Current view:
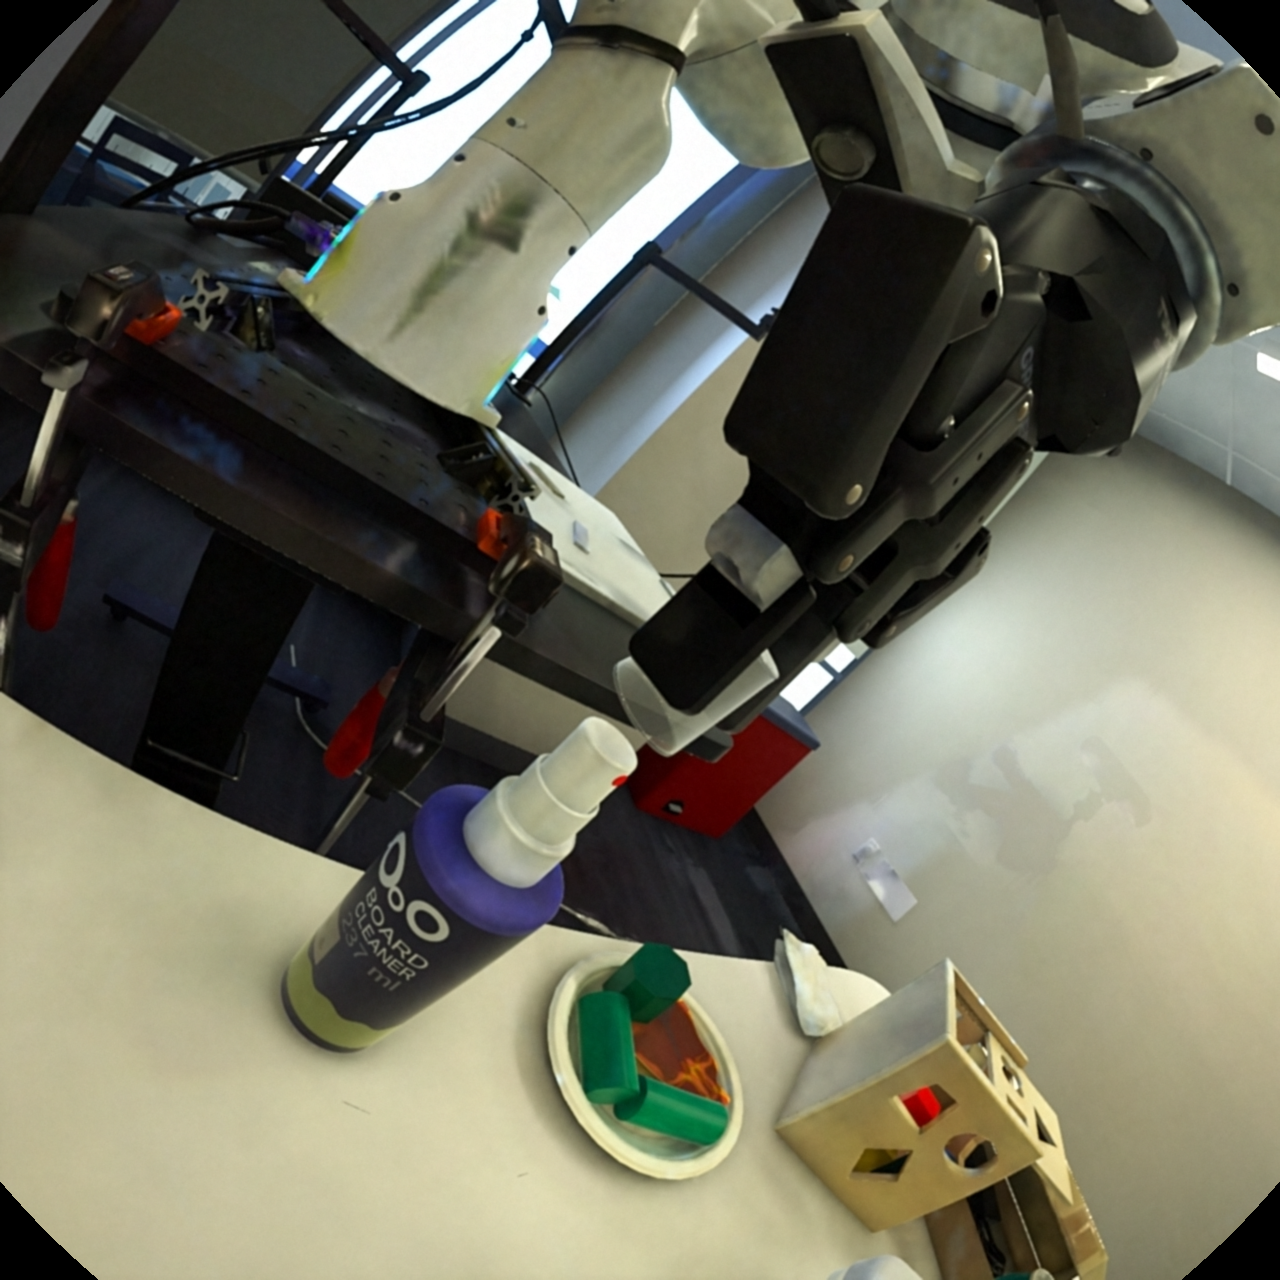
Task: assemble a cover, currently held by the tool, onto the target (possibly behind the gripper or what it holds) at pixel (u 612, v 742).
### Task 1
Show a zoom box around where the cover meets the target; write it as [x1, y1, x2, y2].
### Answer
[550, 620, 750, 820]
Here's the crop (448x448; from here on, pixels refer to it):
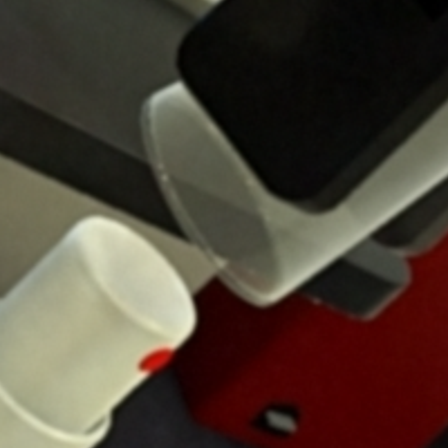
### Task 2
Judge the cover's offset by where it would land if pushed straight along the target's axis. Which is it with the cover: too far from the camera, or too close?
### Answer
Too close to the camera, 2 mm.
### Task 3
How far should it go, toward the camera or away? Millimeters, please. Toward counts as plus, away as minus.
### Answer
-2 mm
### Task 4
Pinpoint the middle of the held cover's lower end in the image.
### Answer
(213,198)
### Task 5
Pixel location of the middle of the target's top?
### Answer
(140,273)
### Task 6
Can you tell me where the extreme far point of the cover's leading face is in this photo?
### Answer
(239,173)
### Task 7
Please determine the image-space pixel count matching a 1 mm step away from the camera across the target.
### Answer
3.6
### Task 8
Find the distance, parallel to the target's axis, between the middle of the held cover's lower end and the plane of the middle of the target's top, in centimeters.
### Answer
1.3 cm
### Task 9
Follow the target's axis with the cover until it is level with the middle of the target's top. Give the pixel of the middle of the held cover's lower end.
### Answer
(133,276)
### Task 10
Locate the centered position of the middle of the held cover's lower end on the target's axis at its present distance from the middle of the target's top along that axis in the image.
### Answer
(218,196)
